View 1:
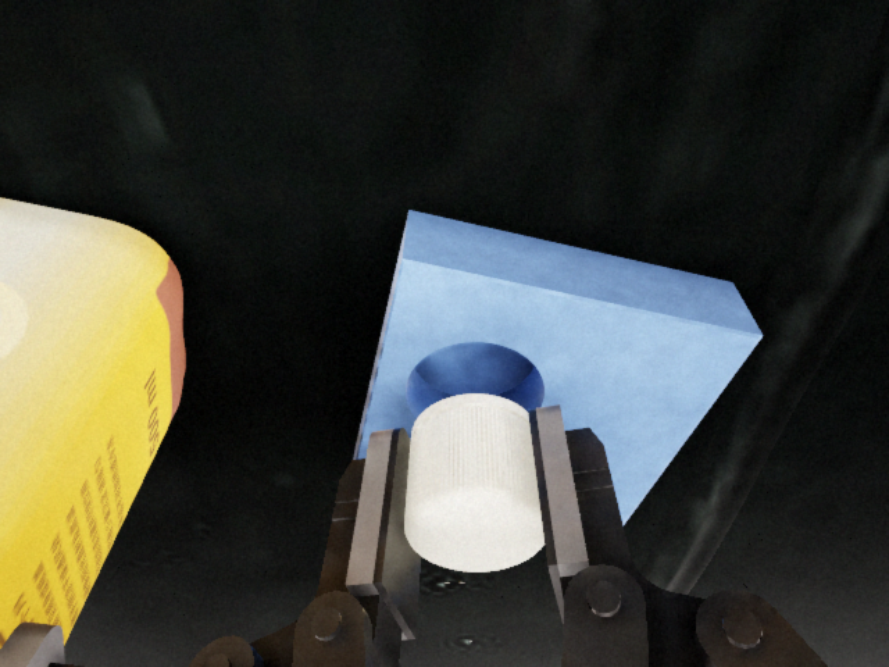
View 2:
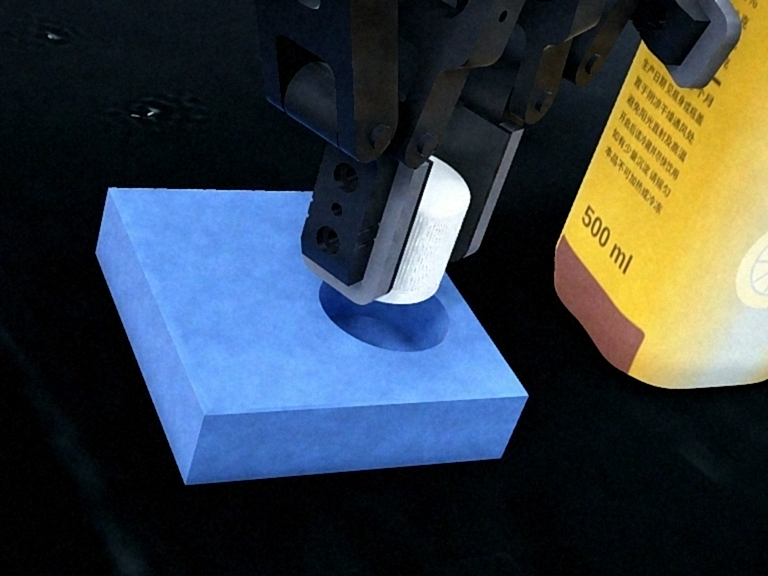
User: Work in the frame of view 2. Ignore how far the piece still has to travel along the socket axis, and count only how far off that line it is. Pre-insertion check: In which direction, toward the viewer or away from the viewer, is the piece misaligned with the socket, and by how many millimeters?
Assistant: Away from the viewer, 4 mm
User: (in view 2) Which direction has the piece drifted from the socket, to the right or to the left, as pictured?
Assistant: It has drifted to the left.
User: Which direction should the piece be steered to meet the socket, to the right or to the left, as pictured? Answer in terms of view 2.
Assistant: It should be steered to the right.
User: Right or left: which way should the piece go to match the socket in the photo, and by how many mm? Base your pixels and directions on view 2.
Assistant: Right, 4 mm
